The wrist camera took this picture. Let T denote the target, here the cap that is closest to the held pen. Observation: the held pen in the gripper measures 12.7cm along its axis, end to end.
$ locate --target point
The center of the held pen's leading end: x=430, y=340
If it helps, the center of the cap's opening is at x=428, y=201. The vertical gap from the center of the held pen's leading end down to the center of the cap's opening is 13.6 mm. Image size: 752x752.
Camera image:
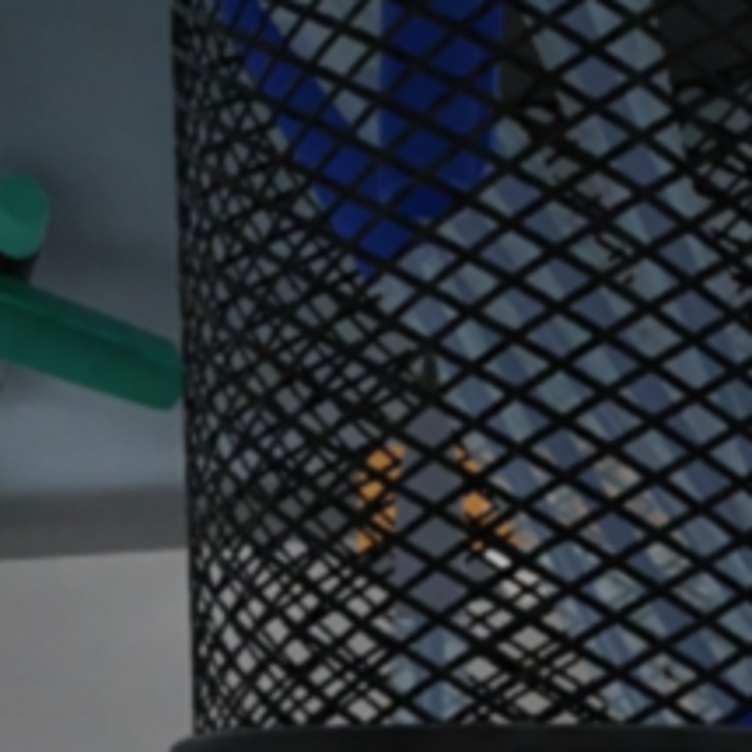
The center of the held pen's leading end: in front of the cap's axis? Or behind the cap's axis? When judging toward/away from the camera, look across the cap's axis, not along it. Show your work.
Leading end at x=430, y=340, cap at x=428, y=201
Gap along the axis ≈ 13.6 mm
Pushed straight in, it lands at x=432, y=183
Its miss has a component of 18.3 px toward the viewer
Scale that way ≈ 4.82 px/mm
Offset = 18.3 / 4.82 = 3.8 mm
=> In front

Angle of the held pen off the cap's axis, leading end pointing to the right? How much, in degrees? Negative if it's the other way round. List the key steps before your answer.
Leading end at x=430, y=340
30 mm back along its center line: x=428, y=673
If it were straight, that would be at x=424, y=671
The difference has a component of 4.1 px to the right
At about 10.37 px/mm, that's 4.1 / 10.37 = 0.4 mm
Its back end leans asin(0.4 / 30) = 1° that way, so its leading end points to the left
=> -1

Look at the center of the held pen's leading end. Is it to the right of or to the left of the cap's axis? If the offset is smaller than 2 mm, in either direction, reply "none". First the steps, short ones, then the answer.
Leading end at x=430, y=340, cap at x=428, y=201
Gap along the axis ≈ 13.6 mm
Pushed straight in, it lands at x=432, y=183
Its miss has a component of 3.7 px to the right
Scale that way ≈ 10.82 px/mm
Offset = 3.7 / 10.82 = 0.3 mm
=> none

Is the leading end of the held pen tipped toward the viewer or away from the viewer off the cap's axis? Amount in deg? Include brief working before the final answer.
If it were straight, the held pen would be seen about 72° from end-on
It's seen about 79° from end-on
Its back end leans 79 - 72 = 7° away from the viewer, so its leading end points toward the viewer
=> 7° toward

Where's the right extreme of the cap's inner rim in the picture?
x=468, y=202
